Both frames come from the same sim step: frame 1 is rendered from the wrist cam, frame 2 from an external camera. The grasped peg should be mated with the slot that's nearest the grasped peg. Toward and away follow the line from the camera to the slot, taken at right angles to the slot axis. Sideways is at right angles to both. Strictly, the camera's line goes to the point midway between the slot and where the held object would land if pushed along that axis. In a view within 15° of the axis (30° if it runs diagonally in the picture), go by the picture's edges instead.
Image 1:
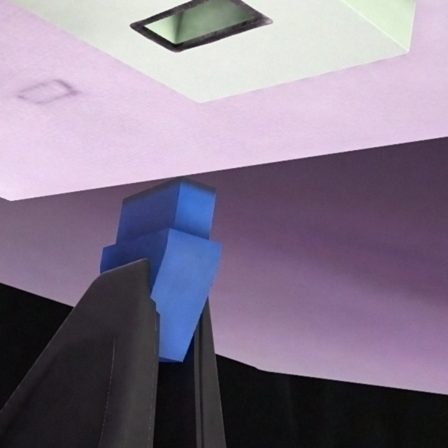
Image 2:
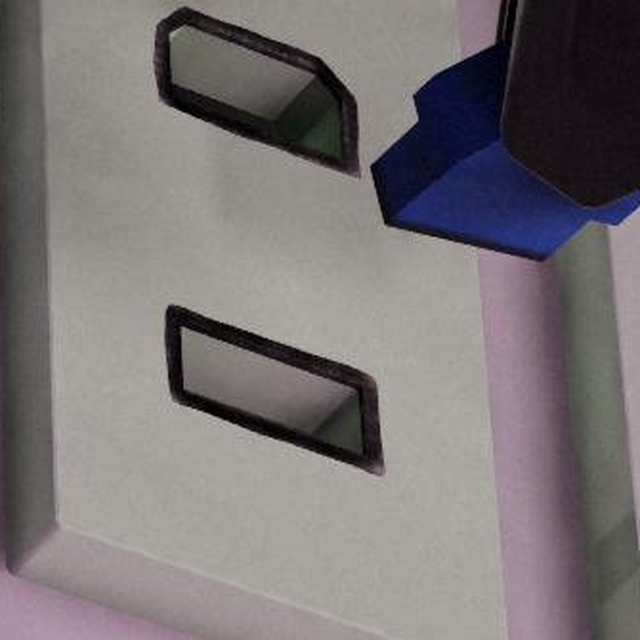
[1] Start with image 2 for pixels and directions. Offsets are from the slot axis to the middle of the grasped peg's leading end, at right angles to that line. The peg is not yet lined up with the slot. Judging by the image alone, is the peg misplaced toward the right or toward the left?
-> Toward the right
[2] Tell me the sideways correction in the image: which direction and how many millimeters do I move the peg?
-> Left, 1 mm
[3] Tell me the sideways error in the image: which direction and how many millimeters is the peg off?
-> Right, 1 mm
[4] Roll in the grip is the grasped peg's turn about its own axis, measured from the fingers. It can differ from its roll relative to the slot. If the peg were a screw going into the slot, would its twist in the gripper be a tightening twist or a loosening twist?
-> It would be a loosening twist of 14 degrees.
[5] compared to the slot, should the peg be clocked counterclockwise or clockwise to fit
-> clockwise
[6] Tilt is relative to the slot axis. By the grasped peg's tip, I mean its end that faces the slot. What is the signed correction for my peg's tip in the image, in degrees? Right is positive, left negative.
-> 3°
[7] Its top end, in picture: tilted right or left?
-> right
